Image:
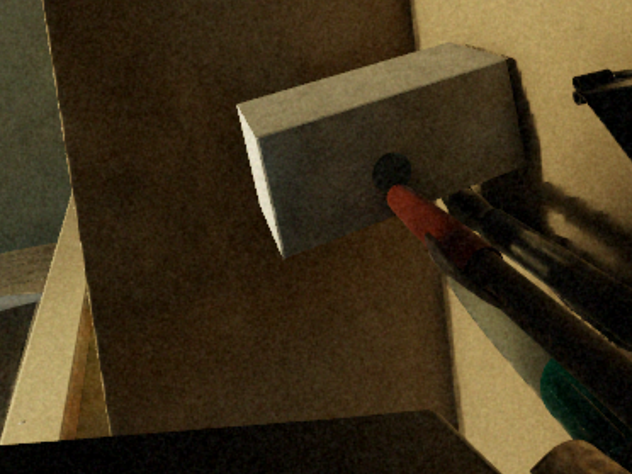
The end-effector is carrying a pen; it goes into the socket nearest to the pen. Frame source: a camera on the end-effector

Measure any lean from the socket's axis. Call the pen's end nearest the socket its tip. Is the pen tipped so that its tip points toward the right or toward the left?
Its tip points toward the left.
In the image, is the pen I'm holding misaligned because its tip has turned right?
No
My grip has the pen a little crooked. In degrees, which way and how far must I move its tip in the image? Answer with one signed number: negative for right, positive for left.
-3.1°
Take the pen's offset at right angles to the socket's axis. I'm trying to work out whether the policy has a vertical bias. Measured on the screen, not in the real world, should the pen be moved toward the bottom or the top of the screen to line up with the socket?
Top
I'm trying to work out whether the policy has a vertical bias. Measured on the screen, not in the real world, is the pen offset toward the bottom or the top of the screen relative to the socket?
Bottom
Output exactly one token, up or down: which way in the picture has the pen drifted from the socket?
down
